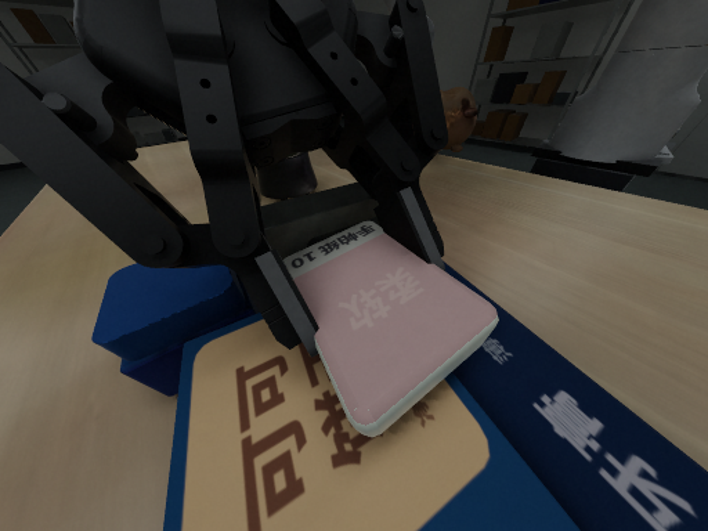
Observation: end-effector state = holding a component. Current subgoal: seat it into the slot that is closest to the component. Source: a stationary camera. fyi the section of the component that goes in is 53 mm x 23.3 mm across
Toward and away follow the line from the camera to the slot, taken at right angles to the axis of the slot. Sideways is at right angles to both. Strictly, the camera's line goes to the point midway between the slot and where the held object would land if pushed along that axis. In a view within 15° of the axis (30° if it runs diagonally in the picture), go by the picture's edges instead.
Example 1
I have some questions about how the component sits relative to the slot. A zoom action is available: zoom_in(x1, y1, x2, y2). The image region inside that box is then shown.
zoom_in(130, 130, 440, 440)
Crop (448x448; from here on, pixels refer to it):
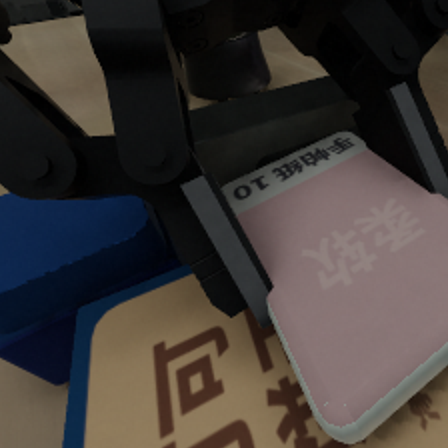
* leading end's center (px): (290, 176)
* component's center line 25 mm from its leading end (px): (324, 218)
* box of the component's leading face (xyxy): [217, 127, 347, 223]
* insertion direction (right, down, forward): [-0.50, -0.57, 0.65]
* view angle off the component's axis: 43 degrees
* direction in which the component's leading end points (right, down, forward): [-0.50, -0.58, 0.64]
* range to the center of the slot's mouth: 12.2 cm
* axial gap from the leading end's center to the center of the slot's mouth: 2.8 mm
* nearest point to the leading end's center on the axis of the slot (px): (326, 167)
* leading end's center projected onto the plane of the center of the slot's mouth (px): (287, 172)
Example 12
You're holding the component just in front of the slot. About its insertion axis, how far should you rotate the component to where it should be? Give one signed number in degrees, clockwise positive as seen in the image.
+7°
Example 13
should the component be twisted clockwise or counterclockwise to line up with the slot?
clockwise
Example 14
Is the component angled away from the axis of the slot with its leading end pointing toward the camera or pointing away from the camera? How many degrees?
1 degree toward
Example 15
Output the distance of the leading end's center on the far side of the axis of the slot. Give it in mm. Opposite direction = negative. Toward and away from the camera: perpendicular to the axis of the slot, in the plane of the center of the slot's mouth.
-9.5
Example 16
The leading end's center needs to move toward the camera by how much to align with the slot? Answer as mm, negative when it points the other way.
-9.5
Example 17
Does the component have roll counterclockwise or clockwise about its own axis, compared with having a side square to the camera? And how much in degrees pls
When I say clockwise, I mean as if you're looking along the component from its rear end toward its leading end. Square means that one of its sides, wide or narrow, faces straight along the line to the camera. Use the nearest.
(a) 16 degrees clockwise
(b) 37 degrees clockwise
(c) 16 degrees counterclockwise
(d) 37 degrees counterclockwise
a
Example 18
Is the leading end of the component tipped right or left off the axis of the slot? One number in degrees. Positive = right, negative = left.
1
